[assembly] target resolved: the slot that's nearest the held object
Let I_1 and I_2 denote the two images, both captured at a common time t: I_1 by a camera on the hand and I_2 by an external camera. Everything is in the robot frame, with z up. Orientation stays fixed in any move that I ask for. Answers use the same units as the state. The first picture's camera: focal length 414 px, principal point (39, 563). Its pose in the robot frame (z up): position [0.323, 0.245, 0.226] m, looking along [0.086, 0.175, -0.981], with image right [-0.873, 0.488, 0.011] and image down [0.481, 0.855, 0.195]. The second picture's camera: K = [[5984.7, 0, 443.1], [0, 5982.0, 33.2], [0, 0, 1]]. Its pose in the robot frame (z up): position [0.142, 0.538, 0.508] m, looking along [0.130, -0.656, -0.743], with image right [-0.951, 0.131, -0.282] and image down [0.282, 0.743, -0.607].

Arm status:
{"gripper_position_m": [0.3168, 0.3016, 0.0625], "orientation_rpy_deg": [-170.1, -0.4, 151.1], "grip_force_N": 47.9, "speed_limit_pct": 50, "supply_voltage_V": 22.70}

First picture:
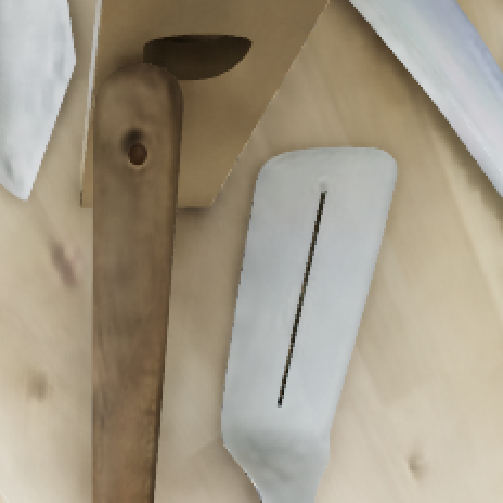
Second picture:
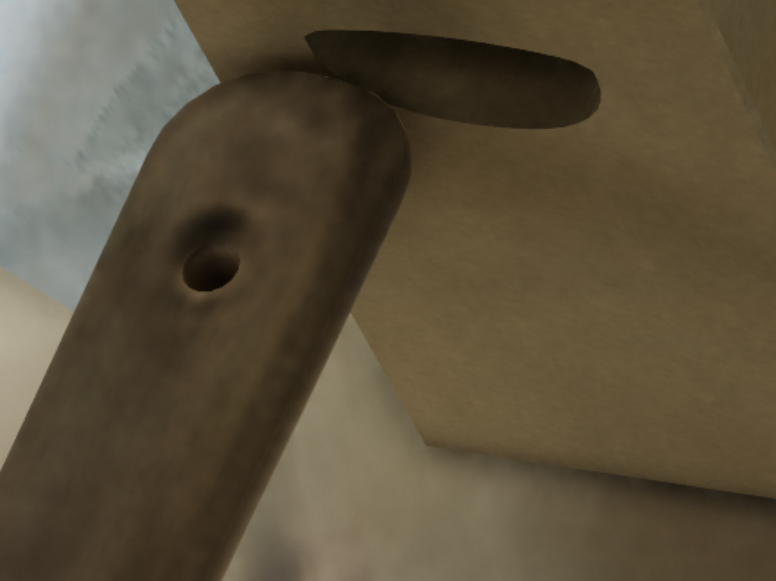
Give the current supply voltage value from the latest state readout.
22.70 V
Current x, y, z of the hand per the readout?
[0.3168, 0.3016, 0.0625]
